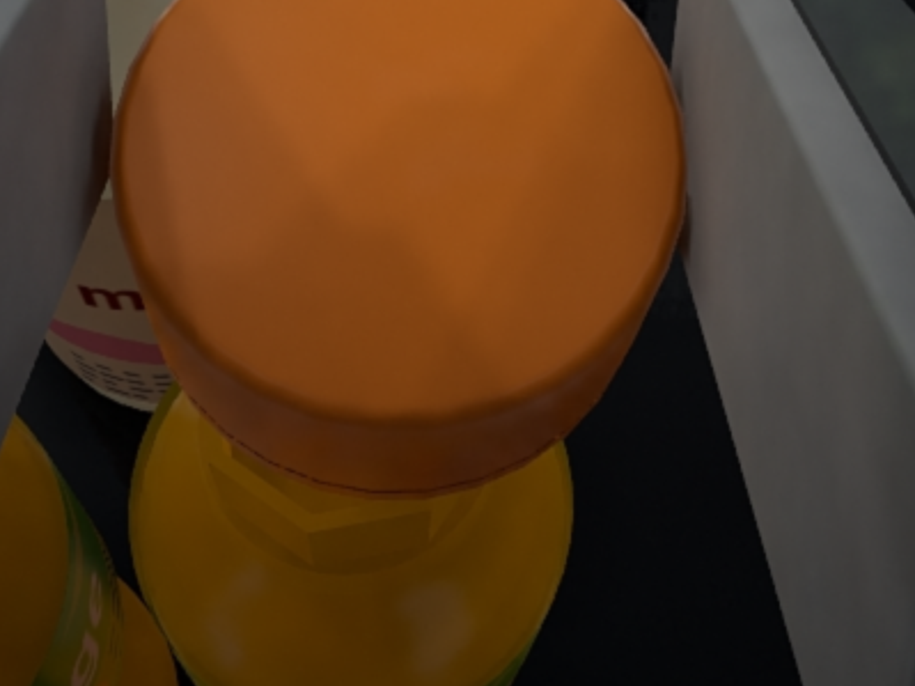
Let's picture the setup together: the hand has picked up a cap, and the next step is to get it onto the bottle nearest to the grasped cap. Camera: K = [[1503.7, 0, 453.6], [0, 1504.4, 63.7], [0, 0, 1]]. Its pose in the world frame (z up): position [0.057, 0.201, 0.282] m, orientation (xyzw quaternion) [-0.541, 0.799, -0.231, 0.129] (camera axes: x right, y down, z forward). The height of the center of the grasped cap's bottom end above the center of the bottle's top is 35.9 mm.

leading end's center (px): [395, 248]
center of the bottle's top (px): [345, 376]
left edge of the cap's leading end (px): [143, 253]
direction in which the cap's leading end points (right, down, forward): [-0.06, 0.46, 0.89]
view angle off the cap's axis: 20 deg
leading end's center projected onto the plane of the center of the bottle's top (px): [391, 417]
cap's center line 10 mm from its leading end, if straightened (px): [397, 180]
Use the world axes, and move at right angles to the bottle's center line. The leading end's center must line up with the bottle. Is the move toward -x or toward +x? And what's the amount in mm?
5 mm +x
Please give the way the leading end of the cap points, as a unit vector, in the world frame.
[0.06, -0.01, -1.00]
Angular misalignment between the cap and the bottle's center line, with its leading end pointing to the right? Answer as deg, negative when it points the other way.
-1
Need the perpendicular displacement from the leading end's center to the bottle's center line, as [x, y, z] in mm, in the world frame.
[4.8, 2.4, 0.0]
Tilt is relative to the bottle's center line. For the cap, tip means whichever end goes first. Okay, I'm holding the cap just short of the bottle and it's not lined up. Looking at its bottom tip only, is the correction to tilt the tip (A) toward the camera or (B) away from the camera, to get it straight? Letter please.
A
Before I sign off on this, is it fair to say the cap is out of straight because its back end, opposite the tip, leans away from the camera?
No
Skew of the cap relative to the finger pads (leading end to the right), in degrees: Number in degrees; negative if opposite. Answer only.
-1
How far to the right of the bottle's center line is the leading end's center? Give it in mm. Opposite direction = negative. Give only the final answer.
+4
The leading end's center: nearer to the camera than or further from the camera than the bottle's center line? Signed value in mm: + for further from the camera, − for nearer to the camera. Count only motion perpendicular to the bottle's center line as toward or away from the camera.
-4
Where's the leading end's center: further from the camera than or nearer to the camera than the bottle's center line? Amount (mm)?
4 mm nearer
